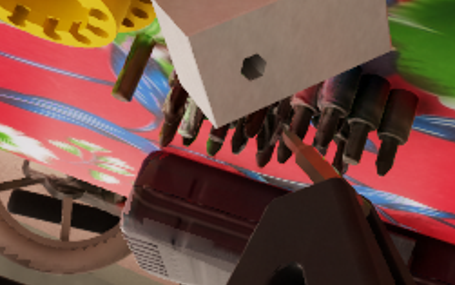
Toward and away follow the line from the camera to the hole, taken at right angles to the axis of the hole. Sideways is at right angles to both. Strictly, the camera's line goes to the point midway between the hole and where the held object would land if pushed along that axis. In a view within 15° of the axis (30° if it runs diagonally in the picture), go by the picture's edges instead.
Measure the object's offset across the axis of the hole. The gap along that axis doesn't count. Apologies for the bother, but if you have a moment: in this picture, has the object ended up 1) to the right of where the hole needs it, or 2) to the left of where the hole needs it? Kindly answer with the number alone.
2
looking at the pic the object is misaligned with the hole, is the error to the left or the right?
to the left
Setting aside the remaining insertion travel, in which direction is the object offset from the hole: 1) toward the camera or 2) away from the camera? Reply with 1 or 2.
2
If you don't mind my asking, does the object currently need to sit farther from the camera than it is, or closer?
closer
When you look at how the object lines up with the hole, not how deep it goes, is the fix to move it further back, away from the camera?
No
